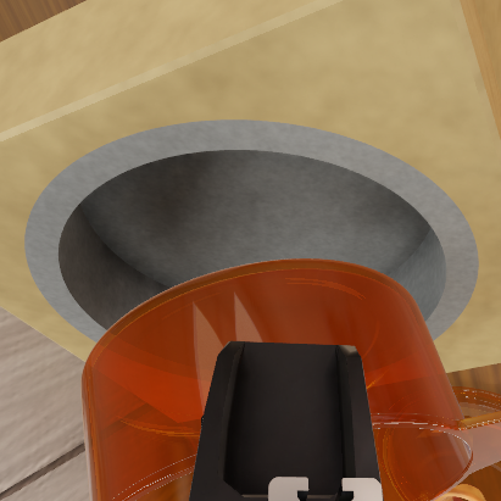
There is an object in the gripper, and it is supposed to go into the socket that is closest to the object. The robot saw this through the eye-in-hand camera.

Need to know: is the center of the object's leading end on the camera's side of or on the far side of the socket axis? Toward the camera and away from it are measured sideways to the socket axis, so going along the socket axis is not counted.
far side
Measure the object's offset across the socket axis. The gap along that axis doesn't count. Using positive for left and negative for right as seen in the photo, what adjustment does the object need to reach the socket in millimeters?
+0.7 mm
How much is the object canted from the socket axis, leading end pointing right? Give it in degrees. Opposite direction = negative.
-15
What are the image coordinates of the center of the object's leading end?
(254, 356)
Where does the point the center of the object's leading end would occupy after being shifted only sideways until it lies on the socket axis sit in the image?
(252, 330)
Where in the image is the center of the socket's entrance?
(254, 288)
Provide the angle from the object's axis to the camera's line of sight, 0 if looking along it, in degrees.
62 degrees
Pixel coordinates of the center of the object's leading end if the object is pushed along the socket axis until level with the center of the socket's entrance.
(256, 317)
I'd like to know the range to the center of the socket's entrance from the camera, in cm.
16.7 cm
